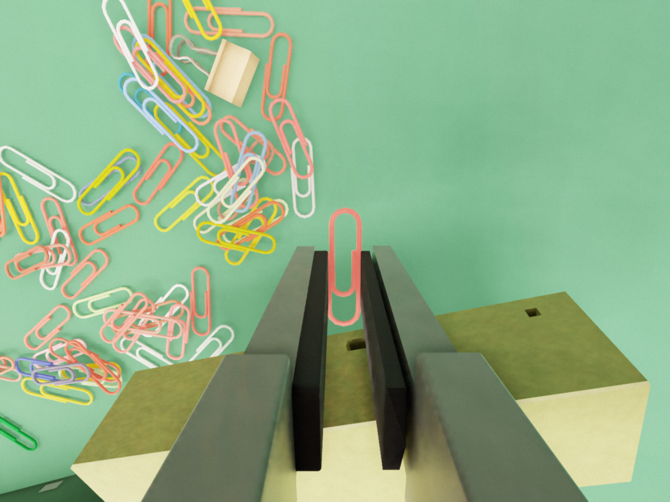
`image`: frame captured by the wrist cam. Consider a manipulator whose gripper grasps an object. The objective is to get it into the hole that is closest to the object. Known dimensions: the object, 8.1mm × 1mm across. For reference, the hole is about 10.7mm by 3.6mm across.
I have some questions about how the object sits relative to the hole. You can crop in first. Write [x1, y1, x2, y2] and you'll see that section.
[260, 220, 480, 440]
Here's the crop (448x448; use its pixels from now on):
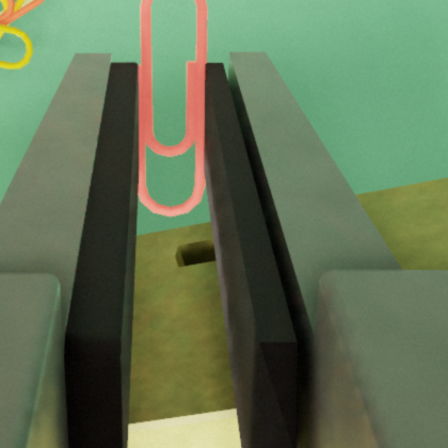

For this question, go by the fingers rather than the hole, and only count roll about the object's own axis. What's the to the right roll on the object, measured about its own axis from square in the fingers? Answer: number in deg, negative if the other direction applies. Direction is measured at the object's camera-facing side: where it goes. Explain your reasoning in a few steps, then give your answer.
Across its leading end, its midline runs from (144, 216) to (196, 216)
Square in the fingers, that would run from (144, 217) to (196, 216)
So it's rolled about 1° to the left
So: -1

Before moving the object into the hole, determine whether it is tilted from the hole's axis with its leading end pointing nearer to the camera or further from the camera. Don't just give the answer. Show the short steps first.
If it were straight, the object would be seen about 51° from end-on
It's seen about 66° from end-on
Its back end leans 66 - 51 = 15° further from the camera, so its leading end points nearer to the camera
So: Nearer

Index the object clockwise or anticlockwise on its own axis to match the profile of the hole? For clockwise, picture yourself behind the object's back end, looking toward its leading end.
Clockwise

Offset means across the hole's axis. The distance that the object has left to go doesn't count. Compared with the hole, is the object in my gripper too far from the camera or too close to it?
It's too far from the camera.

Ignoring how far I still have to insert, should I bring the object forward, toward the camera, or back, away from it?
I should bring it forward.

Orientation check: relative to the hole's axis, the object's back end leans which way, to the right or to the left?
Right

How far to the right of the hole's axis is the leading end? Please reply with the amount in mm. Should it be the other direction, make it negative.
-4.3

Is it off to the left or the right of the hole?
left
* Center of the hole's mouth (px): (219, 248)
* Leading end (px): (170, 216)
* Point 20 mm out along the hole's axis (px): (177, 108)
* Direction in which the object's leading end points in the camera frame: [0.01, 0.98, 0.20]
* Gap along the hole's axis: 6.1 mm
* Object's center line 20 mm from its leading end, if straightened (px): (121, 68)
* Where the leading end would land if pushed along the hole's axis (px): (183, 255)
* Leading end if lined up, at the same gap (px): (207, 209)
